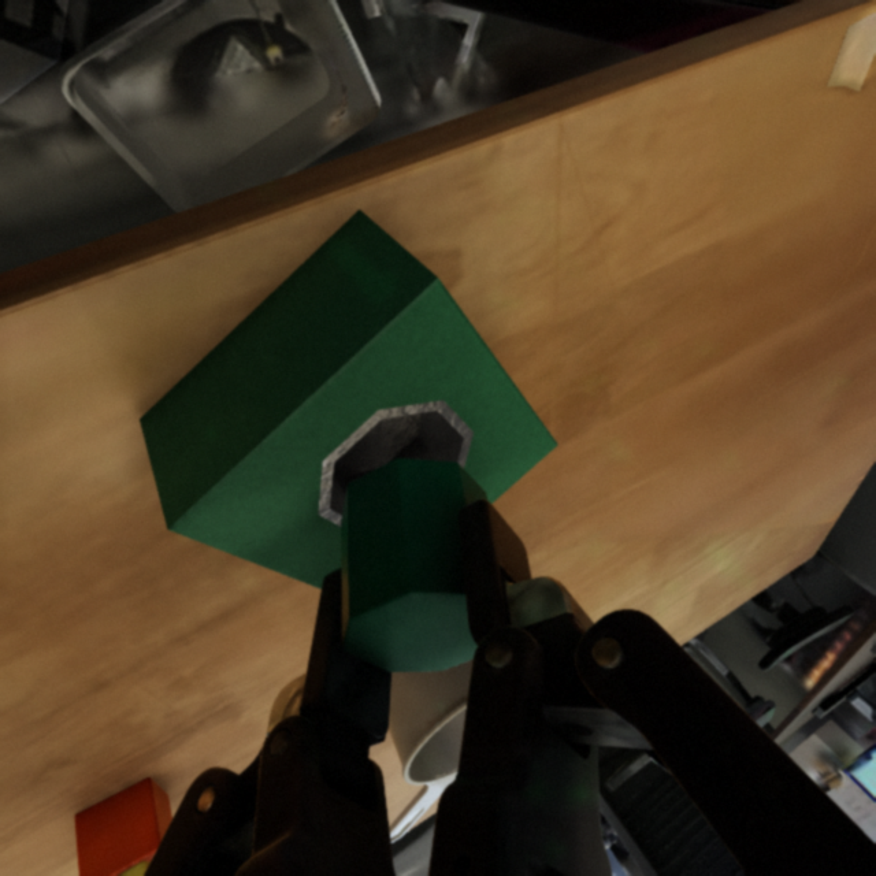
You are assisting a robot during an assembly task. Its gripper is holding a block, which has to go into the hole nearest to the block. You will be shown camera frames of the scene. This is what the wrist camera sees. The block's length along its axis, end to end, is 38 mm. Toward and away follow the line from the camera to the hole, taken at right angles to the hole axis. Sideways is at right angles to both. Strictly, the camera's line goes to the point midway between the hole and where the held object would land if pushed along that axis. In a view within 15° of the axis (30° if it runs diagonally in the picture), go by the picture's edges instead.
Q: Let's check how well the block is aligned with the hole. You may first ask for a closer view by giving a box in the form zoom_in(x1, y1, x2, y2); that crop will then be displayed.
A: zoom_in(270, 370, 610, 710)
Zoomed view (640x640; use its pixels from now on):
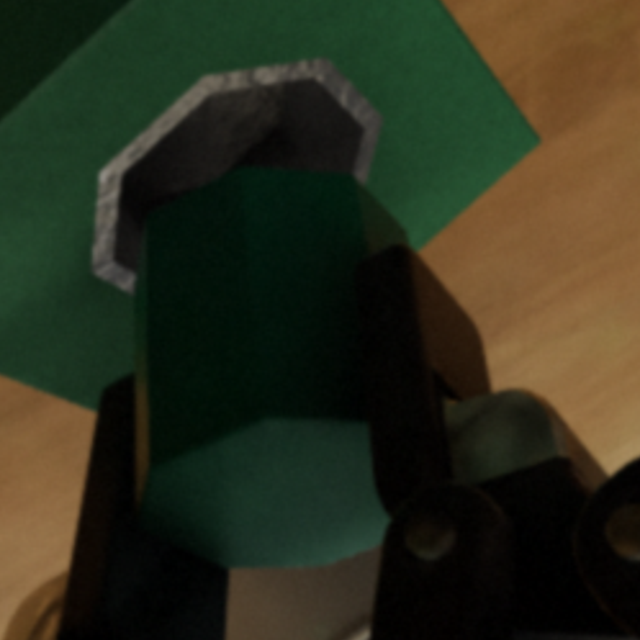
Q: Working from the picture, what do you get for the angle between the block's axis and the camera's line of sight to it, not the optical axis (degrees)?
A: 52°
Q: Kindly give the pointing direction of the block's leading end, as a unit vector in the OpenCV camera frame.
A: [-0.12, -0.70, 0.70]
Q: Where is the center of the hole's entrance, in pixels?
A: x=242, y=192
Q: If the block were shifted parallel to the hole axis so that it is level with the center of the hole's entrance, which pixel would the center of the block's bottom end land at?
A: x=242, y=215
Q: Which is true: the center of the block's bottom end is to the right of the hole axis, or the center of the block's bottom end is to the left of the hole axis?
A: left
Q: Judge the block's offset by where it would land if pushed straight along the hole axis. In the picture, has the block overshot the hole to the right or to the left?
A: It has overshot to the left.
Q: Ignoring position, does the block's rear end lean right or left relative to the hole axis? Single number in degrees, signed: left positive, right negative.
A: 21
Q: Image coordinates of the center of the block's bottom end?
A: x=269, y=255
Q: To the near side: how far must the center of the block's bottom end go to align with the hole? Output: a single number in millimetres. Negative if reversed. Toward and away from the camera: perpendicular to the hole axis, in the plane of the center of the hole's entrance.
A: 4.4
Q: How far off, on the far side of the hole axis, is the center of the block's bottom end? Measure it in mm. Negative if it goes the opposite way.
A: 4.4
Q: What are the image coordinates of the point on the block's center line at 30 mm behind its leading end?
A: x=290, y=443
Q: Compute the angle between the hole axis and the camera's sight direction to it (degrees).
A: 50°
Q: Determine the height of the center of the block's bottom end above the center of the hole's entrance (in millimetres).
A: 9.0 mm
